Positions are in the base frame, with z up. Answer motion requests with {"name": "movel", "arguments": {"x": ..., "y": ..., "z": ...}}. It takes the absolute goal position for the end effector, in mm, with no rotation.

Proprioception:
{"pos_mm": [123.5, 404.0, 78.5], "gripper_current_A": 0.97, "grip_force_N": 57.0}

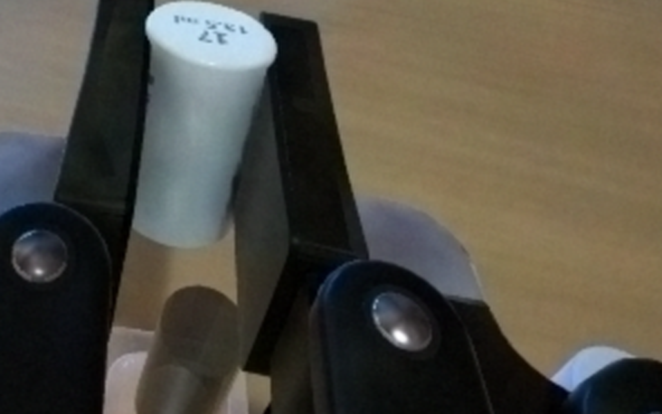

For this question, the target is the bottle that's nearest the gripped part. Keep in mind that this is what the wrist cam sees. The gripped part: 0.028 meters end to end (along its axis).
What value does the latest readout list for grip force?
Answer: 57.0 N
